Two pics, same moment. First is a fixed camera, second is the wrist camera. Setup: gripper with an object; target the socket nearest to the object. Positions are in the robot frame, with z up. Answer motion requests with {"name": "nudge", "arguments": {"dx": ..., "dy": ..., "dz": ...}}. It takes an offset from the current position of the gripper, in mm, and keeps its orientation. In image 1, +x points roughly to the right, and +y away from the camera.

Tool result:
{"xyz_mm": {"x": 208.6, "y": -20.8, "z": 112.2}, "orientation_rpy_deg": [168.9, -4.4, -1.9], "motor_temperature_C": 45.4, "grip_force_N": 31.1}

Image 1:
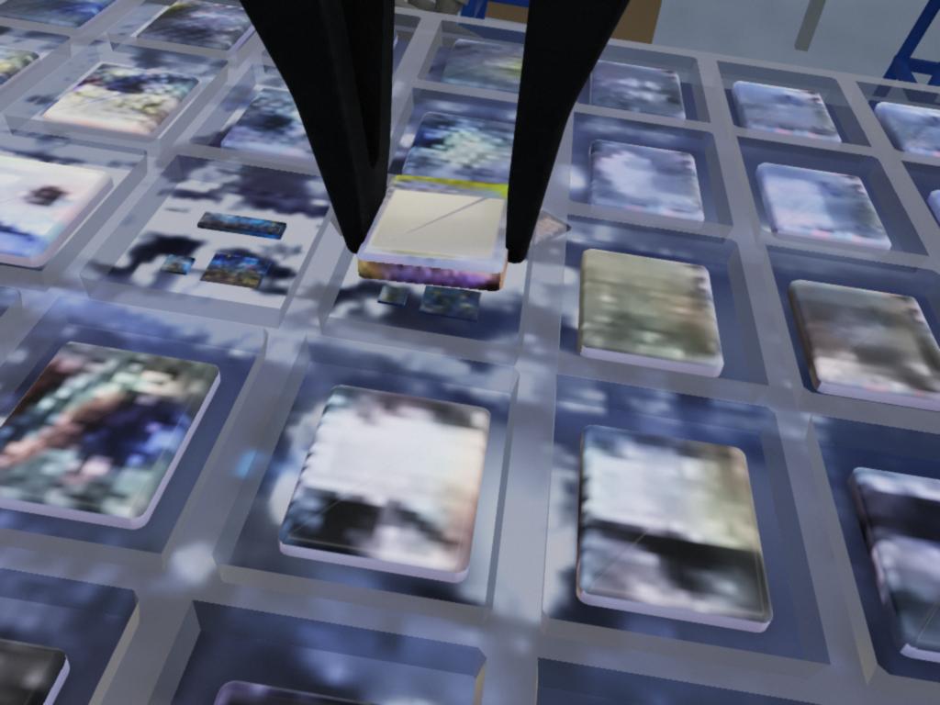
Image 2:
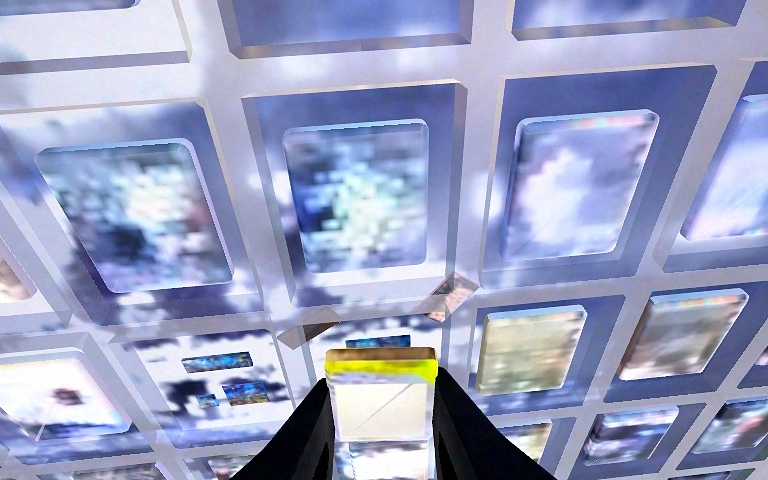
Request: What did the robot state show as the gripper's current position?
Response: {"x": 208.6, "y": -20.8, "z": 112.2}
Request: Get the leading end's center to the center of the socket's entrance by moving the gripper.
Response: {"name": "nudge", "arguments": {"dx": -0.6, "dy": -0.6, "dz": -3.2}}
